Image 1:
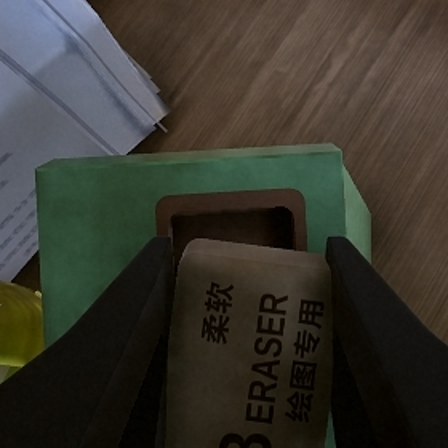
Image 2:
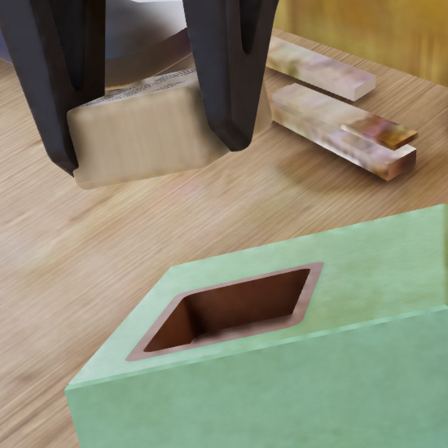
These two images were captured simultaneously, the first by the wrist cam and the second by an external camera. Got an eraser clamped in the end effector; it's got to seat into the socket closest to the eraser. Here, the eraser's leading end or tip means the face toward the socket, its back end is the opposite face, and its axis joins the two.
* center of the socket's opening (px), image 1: (235, 307)
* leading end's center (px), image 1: (247, 362)
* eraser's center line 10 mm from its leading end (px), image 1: (246, 387)
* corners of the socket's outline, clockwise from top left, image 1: (167, 213), (293, 206), (304, 400), (178, 409)
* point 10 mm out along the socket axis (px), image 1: (236, 324)
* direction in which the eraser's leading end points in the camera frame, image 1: [0.01, 0.04, 1.00]
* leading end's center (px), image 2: (181, 157)
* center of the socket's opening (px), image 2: (232, 307)
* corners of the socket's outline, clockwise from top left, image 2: (185, 295), (311, 266), (288, 322), (140, 354)
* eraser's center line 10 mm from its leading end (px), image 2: (167, 102)
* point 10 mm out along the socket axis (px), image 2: (217, 254)
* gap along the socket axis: 28.5 mm
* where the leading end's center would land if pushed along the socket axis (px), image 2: (222, 309)
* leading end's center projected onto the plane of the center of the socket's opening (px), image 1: (244, 305)
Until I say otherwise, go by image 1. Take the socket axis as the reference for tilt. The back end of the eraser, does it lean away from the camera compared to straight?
No
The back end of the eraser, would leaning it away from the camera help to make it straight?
Yes
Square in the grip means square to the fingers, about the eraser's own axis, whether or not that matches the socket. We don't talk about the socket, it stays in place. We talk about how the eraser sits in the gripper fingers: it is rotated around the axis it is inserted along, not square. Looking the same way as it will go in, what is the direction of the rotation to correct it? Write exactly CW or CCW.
CCW
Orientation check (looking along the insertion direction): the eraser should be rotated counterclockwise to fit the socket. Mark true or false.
True
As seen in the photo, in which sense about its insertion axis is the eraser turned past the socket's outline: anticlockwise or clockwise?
clockwise
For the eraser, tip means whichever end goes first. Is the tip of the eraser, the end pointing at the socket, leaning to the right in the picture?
Yes
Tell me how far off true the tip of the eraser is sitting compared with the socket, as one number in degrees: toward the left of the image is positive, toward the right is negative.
-2°
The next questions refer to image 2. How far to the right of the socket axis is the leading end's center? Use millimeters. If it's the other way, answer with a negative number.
-1.7
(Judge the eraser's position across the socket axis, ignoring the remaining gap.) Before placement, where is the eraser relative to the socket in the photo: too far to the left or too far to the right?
It's too far to the left.
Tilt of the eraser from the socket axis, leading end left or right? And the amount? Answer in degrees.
left, 1°
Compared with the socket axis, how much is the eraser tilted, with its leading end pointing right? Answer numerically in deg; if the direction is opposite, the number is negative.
-1
